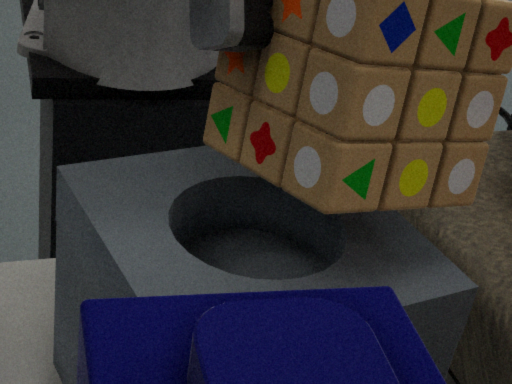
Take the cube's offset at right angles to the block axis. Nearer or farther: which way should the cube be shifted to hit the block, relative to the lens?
Nearer
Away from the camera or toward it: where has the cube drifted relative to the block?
Away from it
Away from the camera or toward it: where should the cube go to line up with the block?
Toward it
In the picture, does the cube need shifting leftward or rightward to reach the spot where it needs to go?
It needs shifting leftward.
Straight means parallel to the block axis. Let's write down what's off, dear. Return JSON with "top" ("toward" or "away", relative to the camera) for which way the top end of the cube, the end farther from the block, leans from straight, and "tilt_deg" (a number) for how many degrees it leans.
{"top": "away", "tilt_deg": 14}
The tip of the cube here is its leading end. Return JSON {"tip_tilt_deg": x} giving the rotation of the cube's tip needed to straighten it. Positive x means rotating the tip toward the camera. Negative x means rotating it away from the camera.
{"tip_tilt_deg": -14}
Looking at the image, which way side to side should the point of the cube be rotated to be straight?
Right
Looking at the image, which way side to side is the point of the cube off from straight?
Left
